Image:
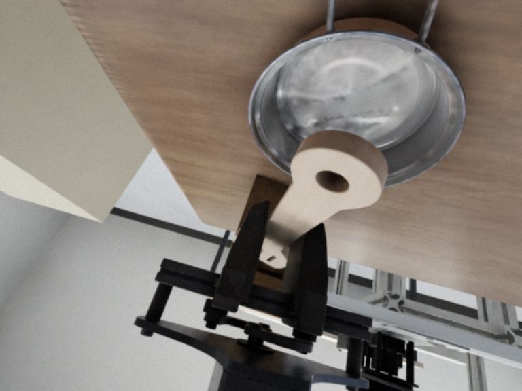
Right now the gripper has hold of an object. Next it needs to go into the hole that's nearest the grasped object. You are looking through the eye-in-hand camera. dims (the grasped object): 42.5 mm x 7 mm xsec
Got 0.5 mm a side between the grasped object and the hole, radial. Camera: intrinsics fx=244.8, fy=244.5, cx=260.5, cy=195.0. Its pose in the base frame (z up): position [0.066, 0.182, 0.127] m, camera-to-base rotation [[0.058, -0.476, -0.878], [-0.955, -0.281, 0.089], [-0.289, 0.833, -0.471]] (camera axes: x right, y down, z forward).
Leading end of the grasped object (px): (256, 253)
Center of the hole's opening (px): (263, 268)
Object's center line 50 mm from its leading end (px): (269, 240)
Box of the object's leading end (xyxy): [234, 238, 277, 268]
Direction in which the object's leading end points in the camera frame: [-0.17, 0.37, 0.91]
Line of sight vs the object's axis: 13 degrees
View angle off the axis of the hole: 15 degrees

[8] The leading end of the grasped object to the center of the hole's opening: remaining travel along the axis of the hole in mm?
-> Hard to tell from this far: about 0 to 13 mm. A closer look would help.
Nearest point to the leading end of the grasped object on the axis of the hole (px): (265, 267)
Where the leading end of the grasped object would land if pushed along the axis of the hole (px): (255, 254)

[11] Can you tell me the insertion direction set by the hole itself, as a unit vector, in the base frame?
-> [-0.99, 0.15, 0.00]

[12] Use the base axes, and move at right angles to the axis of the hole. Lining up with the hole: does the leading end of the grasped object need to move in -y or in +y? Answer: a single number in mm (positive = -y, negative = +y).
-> 9.8

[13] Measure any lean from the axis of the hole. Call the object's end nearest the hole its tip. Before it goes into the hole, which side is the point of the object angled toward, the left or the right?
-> It's angled toward the right.

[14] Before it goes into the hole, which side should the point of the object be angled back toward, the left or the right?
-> It should be angled back toward the left.

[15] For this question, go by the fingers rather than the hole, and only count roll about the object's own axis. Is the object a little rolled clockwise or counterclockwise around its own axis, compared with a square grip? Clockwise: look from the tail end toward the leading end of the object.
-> Clockwise

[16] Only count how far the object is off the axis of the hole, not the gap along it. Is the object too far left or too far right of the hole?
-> left

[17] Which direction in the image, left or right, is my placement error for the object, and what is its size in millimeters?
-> Left, 7.1 mm

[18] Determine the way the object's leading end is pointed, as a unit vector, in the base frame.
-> [-0.99, 0.14, -0.07]

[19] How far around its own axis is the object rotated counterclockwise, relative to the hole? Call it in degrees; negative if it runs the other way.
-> -11

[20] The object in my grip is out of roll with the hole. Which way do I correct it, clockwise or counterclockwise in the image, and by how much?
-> Counterclockwise, by 11°.

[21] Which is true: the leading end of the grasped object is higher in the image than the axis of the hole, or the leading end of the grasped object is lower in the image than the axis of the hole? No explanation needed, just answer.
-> Higher

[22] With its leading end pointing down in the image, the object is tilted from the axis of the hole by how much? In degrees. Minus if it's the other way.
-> -4
